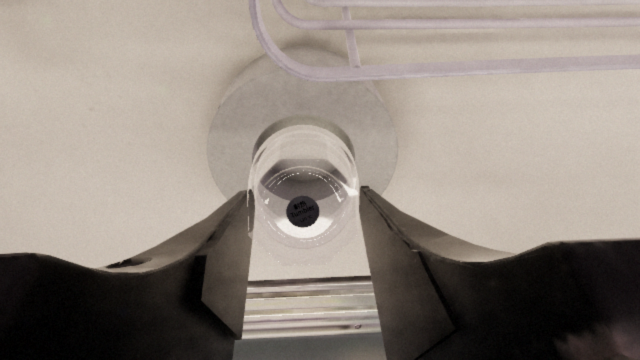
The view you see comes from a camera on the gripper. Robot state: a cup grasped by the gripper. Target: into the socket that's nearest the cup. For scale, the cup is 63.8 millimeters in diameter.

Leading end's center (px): (304, 178)
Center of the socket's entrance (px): (304, 162)
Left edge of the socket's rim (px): (252, 163)
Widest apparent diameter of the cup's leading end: 106 px
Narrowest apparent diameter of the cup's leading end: 103 px
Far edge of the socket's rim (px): (304, 202)
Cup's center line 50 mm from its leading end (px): (303, 199)
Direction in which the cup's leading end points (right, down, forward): [-0.04, -0.20, 0.98]
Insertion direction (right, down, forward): [-0.05, -0.58, 0.82]
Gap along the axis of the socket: 13.3 mm
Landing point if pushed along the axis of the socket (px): (303, 166)
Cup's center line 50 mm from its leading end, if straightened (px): (305, 237)
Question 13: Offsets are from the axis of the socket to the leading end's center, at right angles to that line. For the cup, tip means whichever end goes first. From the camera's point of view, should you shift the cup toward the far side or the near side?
The near side
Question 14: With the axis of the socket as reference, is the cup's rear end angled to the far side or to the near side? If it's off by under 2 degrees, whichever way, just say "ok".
Near side
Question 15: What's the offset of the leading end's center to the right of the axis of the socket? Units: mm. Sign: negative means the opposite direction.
-0.2
